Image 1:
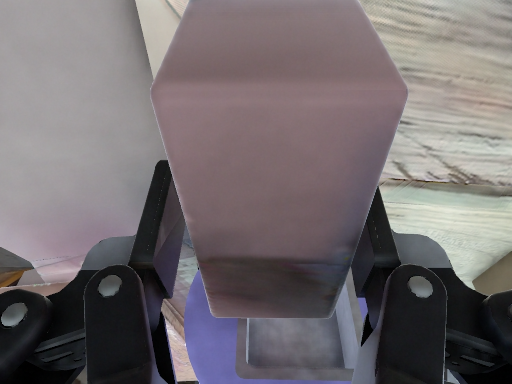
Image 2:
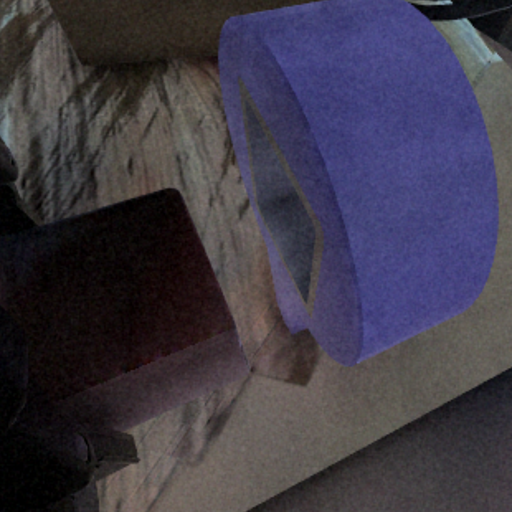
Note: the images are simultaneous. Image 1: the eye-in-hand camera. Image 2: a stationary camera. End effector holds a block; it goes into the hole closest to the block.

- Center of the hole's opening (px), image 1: x=298, y=306
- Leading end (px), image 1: x=270, y=261
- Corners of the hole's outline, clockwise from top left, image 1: x=248, y=257, x=341, y=258, x=362, y=368, x=245, y=367
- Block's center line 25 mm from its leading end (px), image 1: x=271, y=226
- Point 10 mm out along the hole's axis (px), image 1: x=300, y=296
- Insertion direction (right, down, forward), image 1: [0.01, 0.69, 0.73]
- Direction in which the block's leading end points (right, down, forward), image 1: [0.01, 0.68, 0.73]
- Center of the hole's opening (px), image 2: x=279, y=213
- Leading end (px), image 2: x=220, y=289
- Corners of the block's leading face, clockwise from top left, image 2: x=178, y=182, x=237, y=327, x=253, y=372, x=210, y=266
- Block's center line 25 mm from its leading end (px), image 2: x=135, y=321
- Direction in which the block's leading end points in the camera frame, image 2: [0.89, -0.36, 0.29]
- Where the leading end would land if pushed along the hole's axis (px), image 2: x=296, y=260
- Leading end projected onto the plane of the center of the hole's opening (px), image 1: x=268, y=290

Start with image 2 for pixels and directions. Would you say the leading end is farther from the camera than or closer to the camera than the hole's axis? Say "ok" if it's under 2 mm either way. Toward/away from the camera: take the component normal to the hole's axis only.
ok

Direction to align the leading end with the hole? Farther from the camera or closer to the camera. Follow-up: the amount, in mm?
0.1 mm closer

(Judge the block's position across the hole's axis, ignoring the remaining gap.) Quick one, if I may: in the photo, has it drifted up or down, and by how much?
Down, 15.9 mm

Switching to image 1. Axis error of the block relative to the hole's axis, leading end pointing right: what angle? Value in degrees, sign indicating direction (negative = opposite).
0
